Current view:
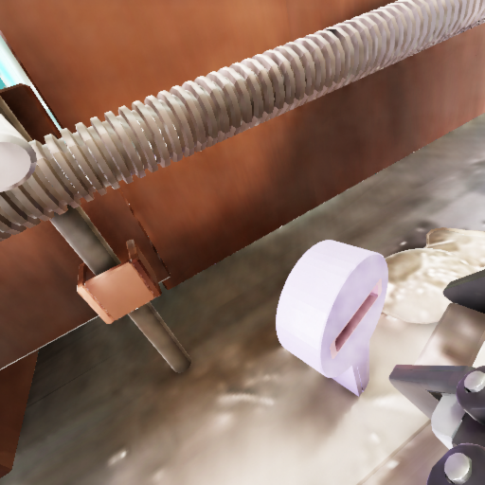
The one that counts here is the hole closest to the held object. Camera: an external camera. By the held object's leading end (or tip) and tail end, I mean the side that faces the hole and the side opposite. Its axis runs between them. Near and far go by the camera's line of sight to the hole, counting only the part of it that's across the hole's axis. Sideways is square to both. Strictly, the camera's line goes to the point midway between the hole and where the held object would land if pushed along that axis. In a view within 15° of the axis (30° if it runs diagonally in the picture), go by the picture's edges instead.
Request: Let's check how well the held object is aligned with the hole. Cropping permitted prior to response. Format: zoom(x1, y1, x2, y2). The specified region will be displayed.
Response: zoom(245, 210, 485, 450)
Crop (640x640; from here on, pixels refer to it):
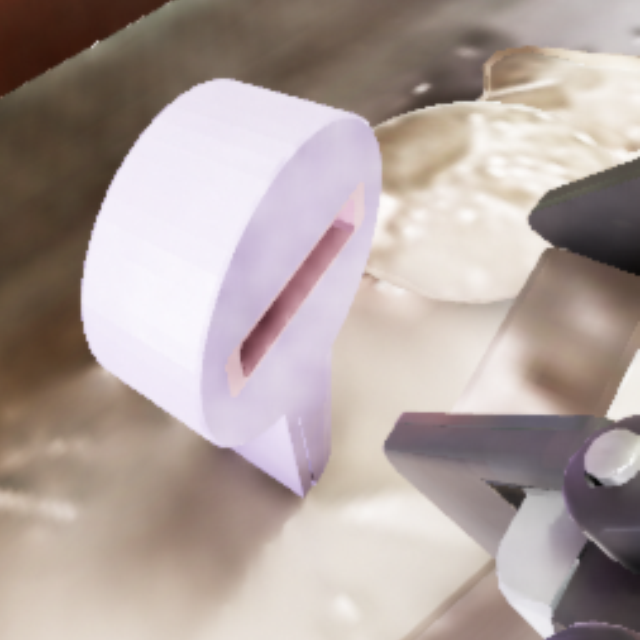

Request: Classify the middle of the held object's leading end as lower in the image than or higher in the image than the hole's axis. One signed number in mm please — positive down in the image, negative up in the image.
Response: -2.8

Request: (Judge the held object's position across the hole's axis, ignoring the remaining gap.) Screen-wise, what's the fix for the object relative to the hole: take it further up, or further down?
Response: Take it further down on the screen.

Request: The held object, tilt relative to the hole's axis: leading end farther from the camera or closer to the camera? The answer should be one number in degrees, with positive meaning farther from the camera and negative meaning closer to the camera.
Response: 1

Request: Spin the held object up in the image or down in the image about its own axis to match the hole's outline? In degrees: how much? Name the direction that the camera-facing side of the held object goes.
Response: 9 degrees up

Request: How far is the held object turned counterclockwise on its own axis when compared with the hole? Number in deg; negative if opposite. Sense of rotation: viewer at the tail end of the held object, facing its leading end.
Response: 9

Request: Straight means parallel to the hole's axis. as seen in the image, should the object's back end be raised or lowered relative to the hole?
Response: it should be raised.

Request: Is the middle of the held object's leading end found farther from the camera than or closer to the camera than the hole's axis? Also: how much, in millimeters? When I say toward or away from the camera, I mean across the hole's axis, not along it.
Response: 2.4 mm closer
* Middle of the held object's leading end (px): [490, 351]
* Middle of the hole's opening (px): [302, 283]
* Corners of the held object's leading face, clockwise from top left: [548, 238], [544, 268], [429, 471], [427, 448]
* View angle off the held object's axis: 82 degrees
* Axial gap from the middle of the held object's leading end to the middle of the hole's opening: 28.5 mm
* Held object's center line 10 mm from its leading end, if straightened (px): [574, 388]
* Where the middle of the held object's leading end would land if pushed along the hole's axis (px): [303, 267]
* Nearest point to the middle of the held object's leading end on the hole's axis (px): [486, 369]
